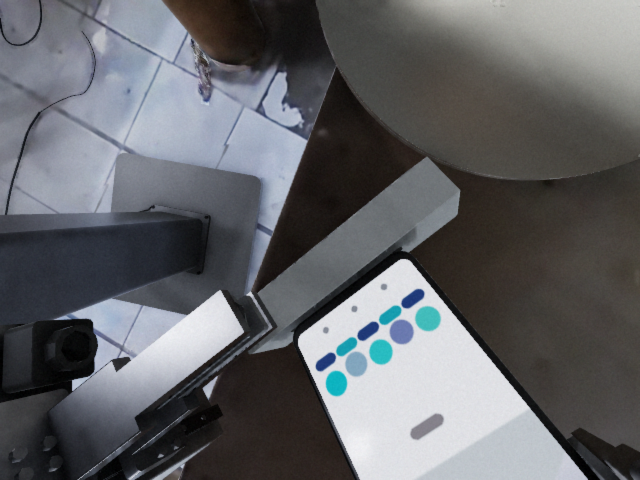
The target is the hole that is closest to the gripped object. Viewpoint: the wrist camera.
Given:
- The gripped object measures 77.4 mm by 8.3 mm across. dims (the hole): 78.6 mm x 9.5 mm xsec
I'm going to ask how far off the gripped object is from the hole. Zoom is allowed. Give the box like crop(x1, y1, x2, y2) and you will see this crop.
crop(200, 90, 590, 480)
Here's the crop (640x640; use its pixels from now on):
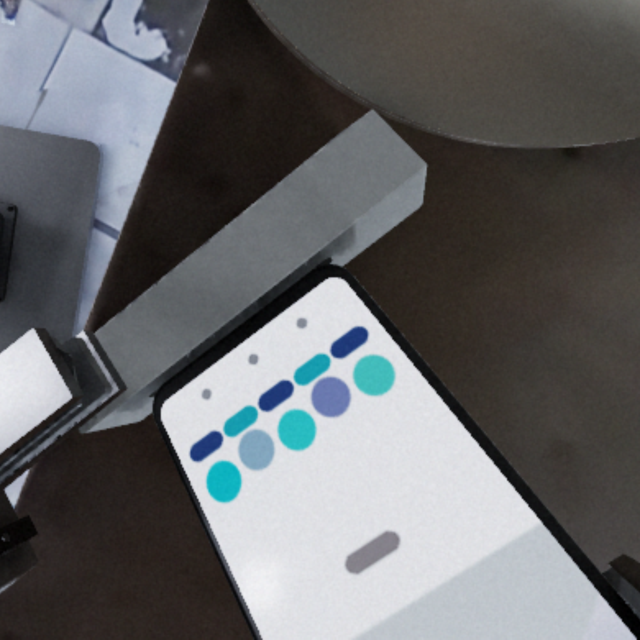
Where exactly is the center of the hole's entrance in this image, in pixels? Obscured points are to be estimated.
[239, 329]
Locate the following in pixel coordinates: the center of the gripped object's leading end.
[239, 330]
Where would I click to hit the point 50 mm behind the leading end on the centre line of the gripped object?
[329, 474]
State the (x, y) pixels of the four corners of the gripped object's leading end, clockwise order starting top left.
[152, 389], [322, 259], [329, 268], [164, 393]
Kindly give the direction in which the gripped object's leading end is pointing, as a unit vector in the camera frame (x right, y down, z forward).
[-0.44, -0.69, 0.57]
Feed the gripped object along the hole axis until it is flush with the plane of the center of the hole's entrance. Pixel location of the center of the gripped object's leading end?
[235, 323]
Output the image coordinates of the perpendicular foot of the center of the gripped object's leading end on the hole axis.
[243, 335]
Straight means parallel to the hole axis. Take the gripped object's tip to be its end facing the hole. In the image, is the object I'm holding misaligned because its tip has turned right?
Yes
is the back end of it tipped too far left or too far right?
left
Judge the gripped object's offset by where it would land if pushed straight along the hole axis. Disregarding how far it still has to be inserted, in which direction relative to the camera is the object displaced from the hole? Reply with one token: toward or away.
toward
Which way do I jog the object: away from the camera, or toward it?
away
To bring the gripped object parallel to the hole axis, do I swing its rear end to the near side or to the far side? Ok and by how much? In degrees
Far side, 13.1°
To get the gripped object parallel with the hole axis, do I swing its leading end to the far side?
No
